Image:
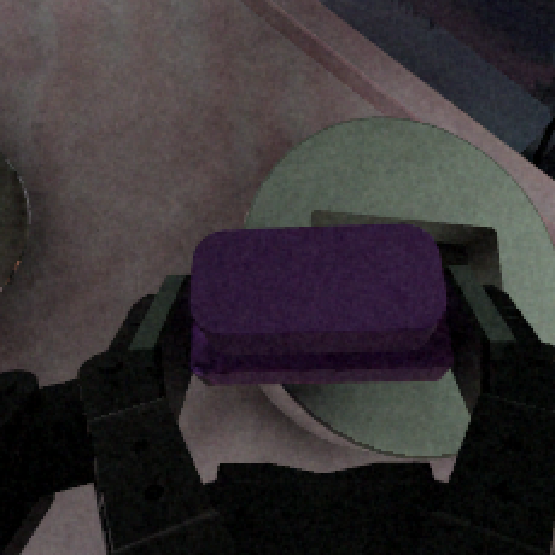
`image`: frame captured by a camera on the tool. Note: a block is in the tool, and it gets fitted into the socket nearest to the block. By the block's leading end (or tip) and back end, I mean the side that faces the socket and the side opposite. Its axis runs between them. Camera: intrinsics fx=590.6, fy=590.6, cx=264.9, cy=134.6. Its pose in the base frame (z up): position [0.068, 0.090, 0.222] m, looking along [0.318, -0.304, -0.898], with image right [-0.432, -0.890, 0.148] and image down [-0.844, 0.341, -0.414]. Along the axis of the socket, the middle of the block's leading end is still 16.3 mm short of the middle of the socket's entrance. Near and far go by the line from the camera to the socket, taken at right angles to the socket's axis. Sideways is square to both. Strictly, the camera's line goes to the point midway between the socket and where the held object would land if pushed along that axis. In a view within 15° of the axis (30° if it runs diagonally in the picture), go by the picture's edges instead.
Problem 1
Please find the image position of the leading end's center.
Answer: (317,322)

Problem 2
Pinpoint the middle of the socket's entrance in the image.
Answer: (407,267)

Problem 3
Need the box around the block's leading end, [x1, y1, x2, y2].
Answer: [201, 264, 443, 385]

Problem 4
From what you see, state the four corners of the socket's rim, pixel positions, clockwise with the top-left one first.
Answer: (310,209), (496,228), (507,328), (308,312)

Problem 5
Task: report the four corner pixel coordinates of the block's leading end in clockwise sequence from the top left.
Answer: (207,271), (425,264), (443,381), (201,385)

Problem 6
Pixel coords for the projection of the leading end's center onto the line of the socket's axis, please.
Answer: (427,256)

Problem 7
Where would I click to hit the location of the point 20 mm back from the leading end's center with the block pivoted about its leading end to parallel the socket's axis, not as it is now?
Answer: (336,312)

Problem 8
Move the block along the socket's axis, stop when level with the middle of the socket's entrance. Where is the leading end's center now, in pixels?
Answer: (305,329)

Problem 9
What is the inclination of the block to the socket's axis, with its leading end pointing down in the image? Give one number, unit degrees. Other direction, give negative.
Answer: 13

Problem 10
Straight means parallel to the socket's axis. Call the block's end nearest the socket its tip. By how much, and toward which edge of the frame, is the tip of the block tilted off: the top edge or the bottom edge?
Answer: 13° toward the bottom edge

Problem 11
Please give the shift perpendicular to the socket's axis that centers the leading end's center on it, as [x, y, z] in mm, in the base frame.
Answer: [2.7, -39.4, 0.0]

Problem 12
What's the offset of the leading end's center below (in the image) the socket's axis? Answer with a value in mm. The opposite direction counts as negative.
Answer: 0.7

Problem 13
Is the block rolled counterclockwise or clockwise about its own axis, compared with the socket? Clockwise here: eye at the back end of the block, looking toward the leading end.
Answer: counterclockwise

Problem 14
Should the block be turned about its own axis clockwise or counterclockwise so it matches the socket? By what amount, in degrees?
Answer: clockwise, 3°

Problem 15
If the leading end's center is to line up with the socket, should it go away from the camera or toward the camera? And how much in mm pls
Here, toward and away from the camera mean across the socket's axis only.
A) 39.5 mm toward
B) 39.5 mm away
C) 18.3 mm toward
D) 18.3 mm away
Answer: B

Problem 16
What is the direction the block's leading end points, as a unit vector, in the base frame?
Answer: [-0.22, -0.16, -0.96]

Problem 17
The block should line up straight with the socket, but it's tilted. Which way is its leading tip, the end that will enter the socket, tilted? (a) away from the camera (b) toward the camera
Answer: a
